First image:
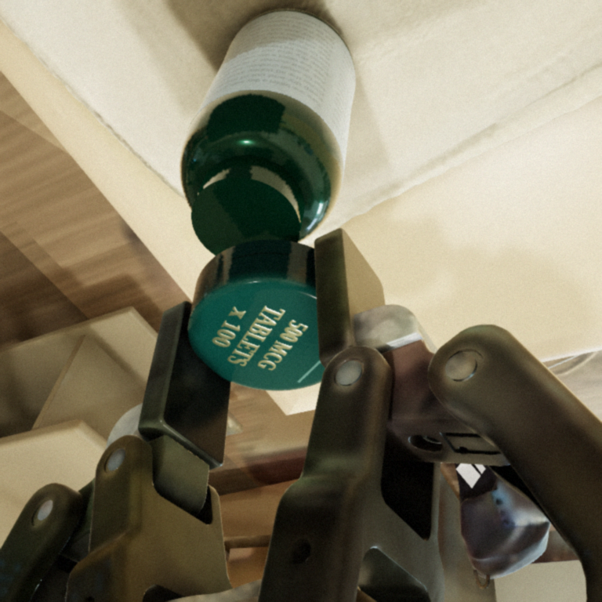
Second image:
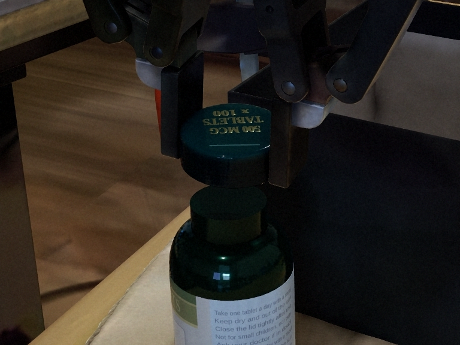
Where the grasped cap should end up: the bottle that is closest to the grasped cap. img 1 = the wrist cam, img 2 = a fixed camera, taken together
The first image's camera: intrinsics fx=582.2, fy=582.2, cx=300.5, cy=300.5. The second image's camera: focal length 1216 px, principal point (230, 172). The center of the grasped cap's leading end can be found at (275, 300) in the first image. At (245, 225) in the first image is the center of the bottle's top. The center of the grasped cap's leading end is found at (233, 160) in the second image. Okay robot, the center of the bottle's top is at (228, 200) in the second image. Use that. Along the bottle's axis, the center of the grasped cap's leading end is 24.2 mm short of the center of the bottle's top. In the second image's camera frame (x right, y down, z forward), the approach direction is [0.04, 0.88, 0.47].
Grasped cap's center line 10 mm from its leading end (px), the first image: (273, 330)
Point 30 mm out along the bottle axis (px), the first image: (222, 300)
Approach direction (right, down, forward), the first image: [0.11, -0.69, 0.71]
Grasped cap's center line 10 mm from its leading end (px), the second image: (233, 137)
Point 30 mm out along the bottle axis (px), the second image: (225, 132)
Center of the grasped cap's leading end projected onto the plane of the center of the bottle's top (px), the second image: (235, 216)
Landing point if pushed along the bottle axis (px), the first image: (288, 240)
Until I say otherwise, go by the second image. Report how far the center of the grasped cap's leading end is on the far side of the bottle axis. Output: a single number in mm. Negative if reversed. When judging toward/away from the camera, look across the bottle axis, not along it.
-12.2
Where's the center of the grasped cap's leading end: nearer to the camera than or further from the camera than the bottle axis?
Nearer
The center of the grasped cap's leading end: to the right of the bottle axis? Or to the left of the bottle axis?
Right
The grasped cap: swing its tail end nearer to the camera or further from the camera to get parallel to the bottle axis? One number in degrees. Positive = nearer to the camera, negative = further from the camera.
-4.8
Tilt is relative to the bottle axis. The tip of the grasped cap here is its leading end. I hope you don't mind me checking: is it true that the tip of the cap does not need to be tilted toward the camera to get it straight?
No
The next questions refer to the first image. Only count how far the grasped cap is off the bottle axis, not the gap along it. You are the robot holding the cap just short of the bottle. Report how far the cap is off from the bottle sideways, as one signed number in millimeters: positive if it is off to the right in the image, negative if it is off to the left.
+12.5 mm
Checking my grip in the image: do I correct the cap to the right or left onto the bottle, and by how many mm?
Left, 12.5 mm
